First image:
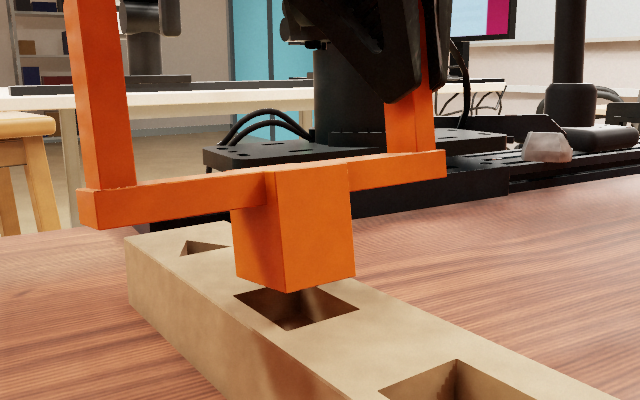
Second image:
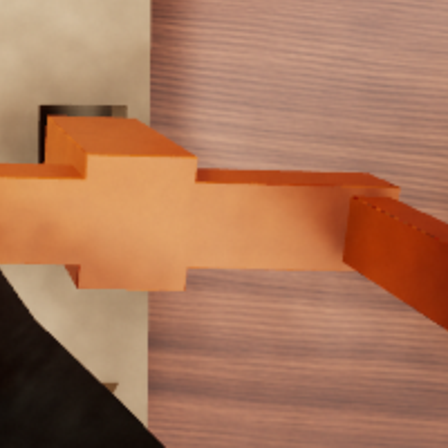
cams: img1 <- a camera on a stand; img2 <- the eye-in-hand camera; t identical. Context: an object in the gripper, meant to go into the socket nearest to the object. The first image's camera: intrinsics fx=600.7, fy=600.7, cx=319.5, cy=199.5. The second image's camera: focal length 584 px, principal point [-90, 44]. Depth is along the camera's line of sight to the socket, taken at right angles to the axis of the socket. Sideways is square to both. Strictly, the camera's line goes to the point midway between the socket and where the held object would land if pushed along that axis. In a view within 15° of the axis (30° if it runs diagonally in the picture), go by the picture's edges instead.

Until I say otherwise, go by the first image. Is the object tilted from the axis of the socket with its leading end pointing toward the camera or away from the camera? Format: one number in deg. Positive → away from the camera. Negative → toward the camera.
-7
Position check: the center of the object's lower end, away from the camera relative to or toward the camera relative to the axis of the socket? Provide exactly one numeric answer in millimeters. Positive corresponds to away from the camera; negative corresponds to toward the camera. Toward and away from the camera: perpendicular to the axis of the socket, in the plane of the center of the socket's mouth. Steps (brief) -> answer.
The first image: leading end at [294, 276], socket at [294, 302]
The second image: leading end at [87, 171], socket at [82, 161]
Let g be the gap along the axis, d the offset away from the first image's camera, and s the offset to the right in the first image
s ≈ 0.1 mm
In the first image it looks 6.9 mm out along the axis: 0.93 g + 0.38 d = 6.9
In the second image it looks 1.6 mm across the axis (down is positive): 1.0 d - 0.04 s = 1.6
Solving: g = 6.8 mm, d = 1.6 mm
Answer: 1.6
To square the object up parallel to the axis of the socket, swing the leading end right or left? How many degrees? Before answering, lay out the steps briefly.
Leading end at [294, 276]
50 mm back along its center line: [277, 93]
If it were straight, that would be at [291, 92]
The difference has a component of 13.7 px left
At about 3.82 px/mm, that's 13.7 / 3.82 = 3.6 mm
Its rear end leans asin(3.6 / 50) = 4° that way, so its leading end points right
Answer: Left, 4°
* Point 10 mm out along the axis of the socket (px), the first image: [293, 267]
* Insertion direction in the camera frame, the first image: [0.01, 0.98, 0.22]
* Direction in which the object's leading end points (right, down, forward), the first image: [0.08, 0.99, 0.11]
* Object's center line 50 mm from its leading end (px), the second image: [185, 275]
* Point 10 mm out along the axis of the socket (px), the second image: [95, 168]
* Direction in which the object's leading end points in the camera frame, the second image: [-0.02, -0.12, 0.99]
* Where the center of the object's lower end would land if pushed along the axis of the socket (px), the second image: [79, 166]
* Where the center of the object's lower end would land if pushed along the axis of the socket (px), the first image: [294, 299]
